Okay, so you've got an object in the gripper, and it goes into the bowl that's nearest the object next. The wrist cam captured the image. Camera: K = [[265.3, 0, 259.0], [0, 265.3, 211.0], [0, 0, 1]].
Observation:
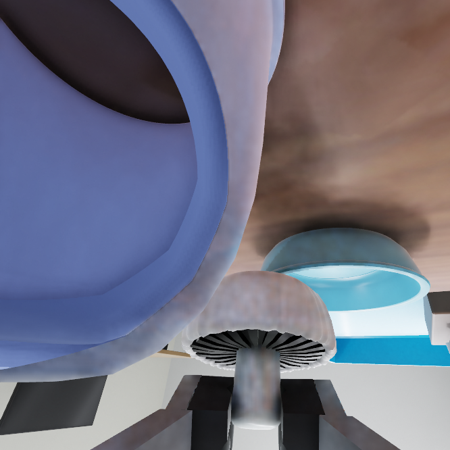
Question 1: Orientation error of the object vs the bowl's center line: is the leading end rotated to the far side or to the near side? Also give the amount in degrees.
Far side, 11°

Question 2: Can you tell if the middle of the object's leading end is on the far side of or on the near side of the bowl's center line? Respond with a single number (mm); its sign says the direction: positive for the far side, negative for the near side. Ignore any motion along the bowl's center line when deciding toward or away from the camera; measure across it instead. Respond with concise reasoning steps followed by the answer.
Leading end at (260, 294), bowl at (335, 295)
Gap along the axis ≈ 8.2 mm
Pushed straight in, it lands at (261, 271)
Its miss has a component of 22.9 px to the near side
Scale that way ≈ 0.76 px/mm
Offset = 22.9 / 0.76 = 30.1 mm
=> -30.1

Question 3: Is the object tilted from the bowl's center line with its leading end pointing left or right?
Left

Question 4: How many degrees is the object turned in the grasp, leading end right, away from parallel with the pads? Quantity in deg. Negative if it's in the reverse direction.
0
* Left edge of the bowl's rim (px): (260, 294)
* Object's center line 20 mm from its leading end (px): (258, 358)
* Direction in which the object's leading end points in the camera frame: [0.04, -0.73, 0.68]
